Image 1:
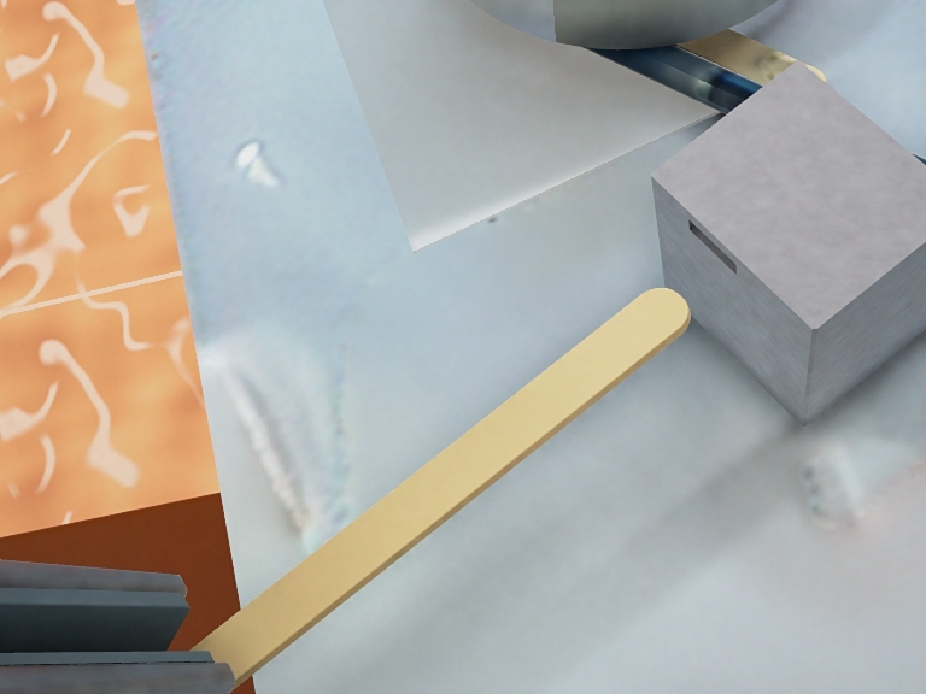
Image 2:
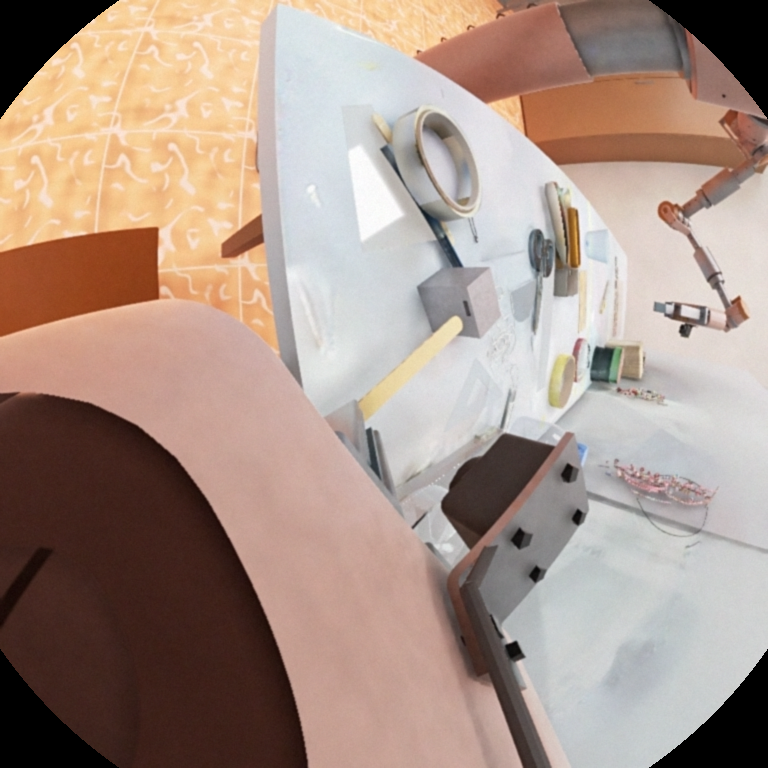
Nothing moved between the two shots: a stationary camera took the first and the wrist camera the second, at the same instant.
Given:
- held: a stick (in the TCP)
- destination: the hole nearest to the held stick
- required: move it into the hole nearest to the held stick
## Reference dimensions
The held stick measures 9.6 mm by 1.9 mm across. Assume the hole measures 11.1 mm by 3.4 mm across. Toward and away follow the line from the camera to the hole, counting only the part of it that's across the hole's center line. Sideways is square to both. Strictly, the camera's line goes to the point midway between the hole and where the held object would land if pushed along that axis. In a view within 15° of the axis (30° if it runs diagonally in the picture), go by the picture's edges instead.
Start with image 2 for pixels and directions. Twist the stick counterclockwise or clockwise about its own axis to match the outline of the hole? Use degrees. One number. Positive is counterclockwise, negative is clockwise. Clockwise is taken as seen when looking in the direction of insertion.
-14
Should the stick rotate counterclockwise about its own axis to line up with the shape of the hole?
no
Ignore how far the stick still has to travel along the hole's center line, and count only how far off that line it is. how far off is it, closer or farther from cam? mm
farther, 2.5 mm
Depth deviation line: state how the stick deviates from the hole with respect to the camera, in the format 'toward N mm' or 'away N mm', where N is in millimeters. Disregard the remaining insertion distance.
away 2.5 mm
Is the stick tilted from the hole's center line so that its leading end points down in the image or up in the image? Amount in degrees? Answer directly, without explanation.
down, 1°
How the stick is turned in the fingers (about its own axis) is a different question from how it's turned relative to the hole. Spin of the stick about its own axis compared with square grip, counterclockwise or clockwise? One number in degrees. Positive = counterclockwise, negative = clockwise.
-1
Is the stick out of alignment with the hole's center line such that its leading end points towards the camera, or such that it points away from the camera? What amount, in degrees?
towards, 1°
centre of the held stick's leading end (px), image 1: (681,298)
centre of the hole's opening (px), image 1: (712,246)
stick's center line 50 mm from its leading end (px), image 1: (428,498)
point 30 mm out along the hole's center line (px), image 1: (564,363)
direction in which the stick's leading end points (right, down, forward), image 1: [0.79, -0.61, 0.08]
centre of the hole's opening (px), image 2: (466,308)
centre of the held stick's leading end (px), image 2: (459,320)
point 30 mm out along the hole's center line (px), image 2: (439,334)
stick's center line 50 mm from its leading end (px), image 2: (407,369)
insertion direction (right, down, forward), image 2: [0.66, -0.62, 0.43]
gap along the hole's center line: 9.3 mm
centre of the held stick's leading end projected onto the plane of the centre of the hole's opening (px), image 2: (467,313)
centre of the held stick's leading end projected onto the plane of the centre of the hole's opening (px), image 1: (727,262)
